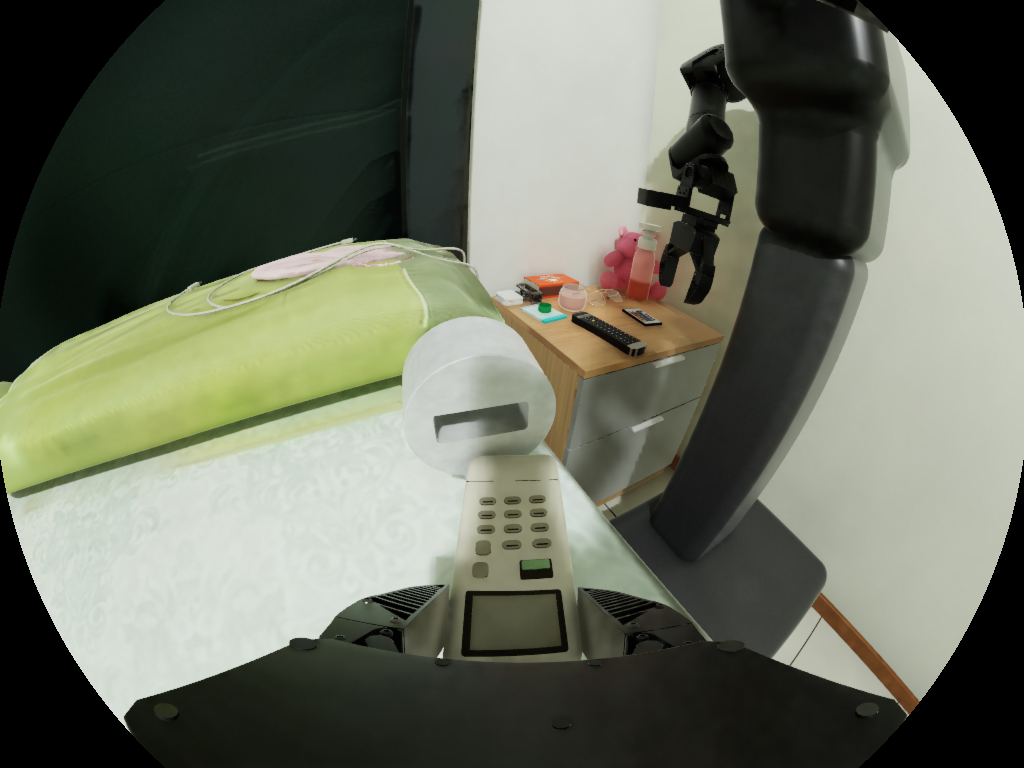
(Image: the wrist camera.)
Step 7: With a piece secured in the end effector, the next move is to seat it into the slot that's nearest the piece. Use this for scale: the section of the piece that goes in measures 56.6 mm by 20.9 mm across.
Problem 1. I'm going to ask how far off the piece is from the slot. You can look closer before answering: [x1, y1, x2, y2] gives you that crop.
[390, 310, 790, 710]
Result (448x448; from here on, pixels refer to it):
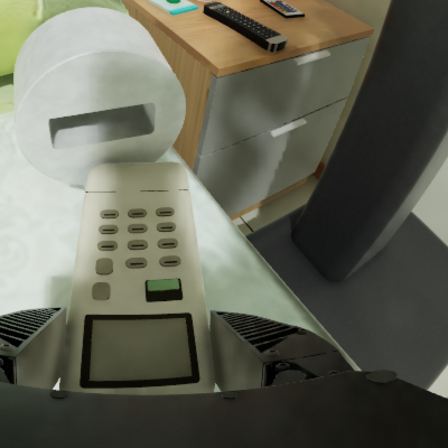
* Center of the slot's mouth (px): (103, 126)
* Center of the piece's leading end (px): (137, 174)
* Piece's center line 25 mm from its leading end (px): (137, 203)
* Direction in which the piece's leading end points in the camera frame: [0.00, -0.45, 0.89]
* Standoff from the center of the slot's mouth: 7.4 mm
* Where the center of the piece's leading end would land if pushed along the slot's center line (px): (134, 165)
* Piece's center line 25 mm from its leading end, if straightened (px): (149, 206)

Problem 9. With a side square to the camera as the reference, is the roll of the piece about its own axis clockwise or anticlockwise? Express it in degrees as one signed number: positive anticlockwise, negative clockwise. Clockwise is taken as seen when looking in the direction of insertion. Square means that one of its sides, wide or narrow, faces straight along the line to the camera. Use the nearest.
2

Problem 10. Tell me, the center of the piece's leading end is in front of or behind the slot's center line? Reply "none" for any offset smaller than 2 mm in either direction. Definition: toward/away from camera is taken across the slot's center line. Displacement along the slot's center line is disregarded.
Behind

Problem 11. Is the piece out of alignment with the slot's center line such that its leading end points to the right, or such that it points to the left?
Right

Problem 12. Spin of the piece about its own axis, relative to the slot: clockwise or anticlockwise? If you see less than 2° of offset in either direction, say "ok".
ok

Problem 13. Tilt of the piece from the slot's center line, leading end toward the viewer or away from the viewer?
Away

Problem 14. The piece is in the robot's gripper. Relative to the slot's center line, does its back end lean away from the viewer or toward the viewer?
Toward

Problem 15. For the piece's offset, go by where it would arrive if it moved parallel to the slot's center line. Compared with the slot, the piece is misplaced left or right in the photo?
Right
